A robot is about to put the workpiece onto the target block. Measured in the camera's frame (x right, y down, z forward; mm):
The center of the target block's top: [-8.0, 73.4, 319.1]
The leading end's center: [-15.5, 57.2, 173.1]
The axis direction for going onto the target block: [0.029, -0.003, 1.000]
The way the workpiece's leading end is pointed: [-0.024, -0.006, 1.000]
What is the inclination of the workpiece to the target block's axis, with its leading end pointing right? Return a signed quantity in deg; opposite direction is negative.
-3

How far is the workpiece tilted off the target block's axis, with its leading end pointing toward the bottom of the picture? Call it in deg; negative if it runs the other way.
0

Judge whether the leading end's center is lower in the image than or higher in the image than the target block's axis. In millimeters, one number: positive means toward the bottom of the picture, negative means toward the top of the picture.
-16.6

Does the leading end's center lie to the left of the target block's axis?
yes
